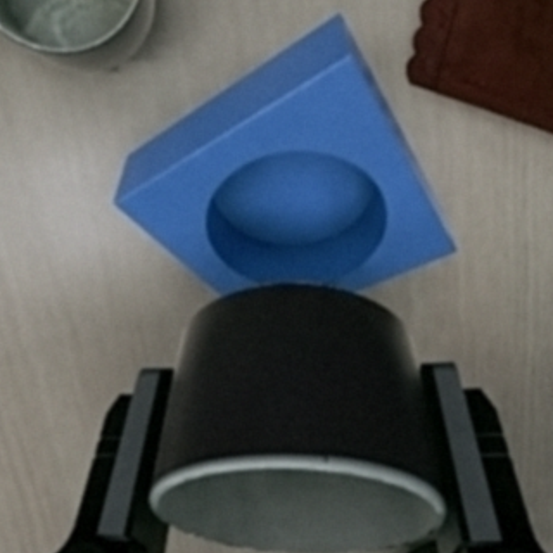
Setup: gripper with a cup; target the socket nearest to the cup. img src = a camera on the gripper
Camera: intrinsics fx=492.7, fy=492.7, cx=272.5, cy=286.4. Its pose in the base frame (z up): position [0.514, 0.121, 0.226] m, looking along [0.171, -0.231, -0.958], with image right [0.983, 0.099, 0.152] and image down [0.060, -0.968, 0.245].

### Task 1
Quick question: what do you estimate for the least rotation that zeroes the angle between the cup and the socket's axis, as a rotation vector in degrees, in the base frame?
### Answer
[-1, 3, 2]
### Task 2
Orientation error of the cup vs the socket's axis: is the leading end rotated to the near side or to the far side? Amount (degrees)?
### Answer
near side, 0.5°
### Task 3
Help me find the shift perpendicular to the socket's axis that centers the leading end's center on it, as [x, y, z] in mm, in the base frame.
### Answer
[4.2, -7.0, -4.7]
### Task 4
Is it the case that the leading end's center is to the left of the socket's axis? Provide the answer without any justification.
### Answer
yes
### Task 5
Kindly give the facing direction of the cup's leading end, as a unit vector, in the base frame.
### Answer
[0.11, 0.59, -0.80]
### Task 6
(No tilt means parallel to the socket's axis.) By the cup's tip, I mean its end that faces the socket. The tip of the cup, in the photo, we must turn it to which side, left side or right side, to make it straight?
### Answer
left
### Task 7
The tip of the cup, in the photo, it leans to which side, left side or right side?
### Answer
right
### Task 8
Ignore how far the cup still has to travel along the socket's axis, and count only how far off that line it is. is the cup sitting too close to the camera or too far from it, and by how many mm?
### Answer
too close to the camera, 9 mm
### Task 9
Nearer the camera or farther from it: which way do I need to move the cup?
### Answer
Farther from it.
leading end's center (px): (296, 349)
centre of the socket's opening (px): (296, 228)
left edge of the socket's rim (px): (206, 234)
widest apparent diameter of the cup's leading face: 221 px
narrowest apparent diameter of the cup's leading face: 123 px
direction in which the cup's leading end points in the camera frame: [0.05, -0.76, 0.65]
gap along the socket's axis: 55 mm
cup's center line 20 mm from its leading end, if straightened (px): (299, 423)
